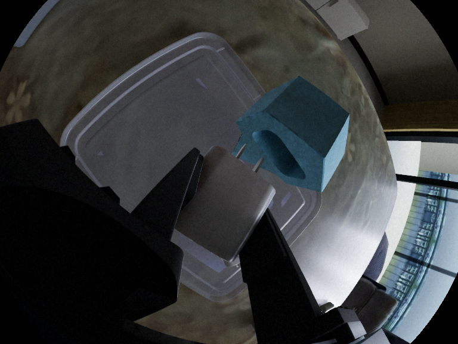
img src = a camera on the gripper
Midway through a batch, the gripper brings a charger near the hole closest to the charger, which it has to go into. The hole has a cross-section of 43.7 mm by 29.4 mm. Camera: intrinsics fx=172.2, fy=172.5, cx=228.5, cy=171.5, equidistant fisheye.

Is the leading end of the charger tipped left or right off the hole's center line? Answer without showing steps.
left

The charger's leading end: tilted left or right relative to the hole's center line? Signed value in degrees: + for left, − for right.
8

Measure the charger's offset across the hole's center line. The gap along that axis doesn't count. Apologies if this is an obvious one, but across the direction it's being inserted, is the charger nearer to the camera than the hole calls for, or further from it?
nearer

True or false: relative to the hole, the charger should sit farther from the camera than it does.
True

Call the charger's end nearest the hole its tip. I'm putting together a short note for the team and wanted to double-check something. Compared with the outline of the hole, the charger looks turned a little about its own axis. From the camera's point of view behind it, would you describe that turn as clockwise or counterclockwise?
Counterclockwise

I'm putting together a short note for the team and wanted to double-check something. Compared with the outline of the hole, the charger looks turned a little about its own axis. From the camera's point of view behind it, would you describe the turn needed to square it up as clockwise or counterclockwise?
Clockwise

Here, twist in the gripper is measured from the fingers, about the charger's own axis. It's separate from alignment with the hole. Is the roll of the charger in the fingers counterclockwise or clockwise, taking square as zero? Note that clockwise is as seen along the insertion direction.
counterclockwise

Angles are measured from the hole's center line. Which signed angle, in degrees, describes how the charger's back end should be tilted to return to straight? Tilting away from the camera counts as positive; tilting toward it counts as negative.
+7°

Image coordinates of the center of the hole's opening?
x=278, y=156

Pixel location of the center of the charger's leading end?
x=254, y=151

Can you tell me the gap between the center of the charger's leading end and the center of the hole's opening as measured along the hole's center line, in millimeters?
12.8 mm

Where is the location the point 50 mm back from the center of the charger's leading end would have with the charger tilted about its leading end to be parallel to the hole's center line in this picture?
x=195, y=216

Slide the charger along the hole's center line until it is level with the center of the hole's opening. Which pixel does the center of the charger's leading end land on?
x=267, y=136
